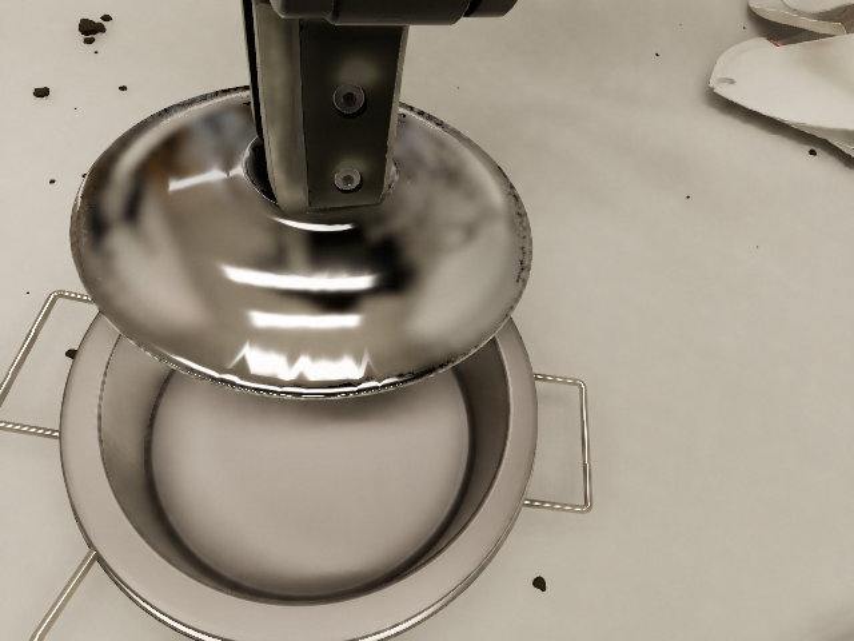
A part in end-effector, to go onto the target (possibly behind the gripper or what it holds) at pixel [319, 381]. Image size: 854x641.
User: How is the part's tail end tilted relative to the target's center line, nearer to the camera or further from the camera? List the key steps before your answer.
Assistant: Leading end at (320, 206)
10 mm back along its center line: (321, 169)
If it were straight, that would be at (321, 174)
The difference has a component of 5.0 px further from the camera
At about 3.63 px/mm, that's 5.0 / 3.63 = 1.4 mm
Its tail end leans asin(1.4 / 10) = 8° that way, so its leading end points nearer to the camera
Final answer: further
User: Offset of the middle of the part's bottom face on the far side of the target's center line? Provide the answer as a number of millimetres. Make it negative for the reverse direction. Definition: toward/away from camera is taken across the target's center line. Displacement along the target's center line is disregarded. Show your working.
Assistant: Leading end at (320, 206), target at (319, 381)
Gap along the axis ≈ 15.0 mm
Pushed straight on, it lands at (319, 246)
Its miss has a component of 133.4 px further from the camera
Scale that way ≈ 3.78 px/mm
Offset = 133.4 / 3.78 = 35.3 mm
Final answer: 35.3
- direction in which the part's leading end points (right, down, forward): [-0.17, 0.60, 0.78]
